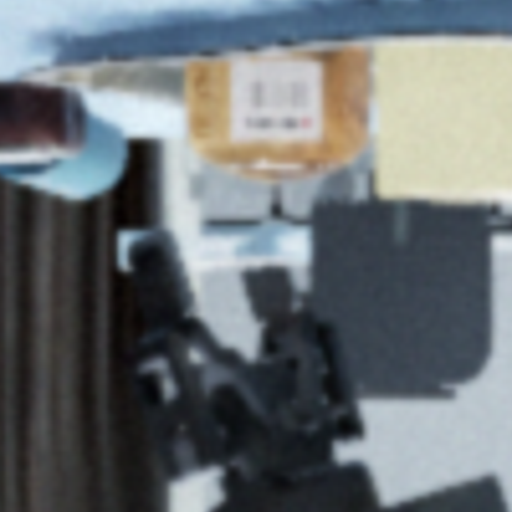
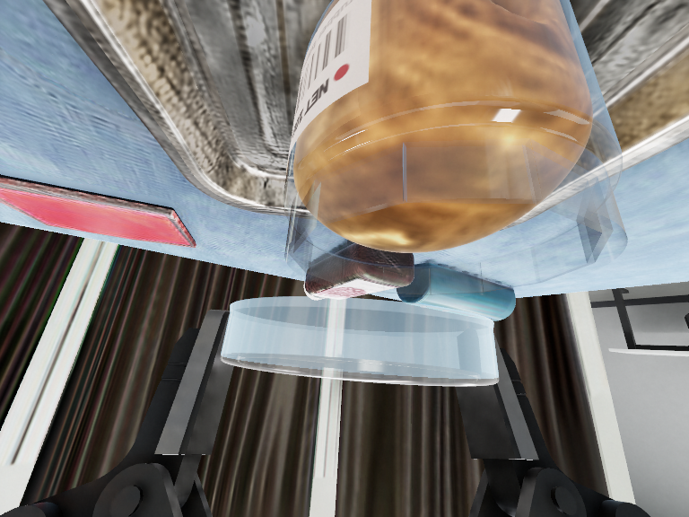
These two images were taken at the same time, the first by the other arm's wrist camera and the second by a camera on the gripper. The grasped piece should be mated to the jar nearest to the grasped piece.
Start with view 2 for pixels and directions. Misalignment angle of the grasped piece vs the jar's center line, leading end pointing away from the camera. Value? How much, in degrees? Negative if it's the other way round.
1.2
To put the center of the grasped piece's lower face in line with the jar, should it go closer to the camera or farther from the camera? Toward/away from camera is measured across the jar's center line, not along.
Closer
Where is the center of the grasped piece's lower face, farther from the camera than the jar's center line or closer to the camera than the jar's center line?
Farther
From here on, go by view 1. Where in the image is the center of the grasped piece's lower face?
(214, 231)
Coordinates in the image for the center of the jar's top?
(277, 199)
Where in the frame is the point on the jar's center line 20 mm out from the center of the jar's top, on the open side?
(277, 245)
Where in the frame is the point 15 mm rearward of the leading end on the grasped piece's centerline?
(215, 265)
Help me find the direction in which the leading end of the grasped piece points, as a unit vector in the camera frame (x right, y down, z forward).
[-0.02, -0.98, -0.18]
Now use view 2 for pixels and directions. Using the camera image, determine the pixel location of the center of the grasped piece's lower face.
(357, 321)
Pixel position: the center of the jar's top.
(423, 269)
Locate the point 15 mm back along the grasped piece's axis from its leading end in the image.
(354, 367)
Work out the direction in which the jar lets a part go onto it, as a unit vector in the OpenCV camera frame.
[0.06, -0.95, 0.32]
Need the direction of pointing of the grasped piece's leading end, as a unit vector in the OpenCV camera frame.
[0.07, -0.94, 0.34]
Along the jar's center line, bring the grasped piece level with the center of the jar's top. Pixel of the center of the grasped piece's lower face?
(359, 283)
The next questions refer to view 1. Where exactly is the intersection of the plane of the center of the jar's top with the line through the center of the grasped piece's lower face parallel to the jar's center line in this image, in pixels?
(213, 200)
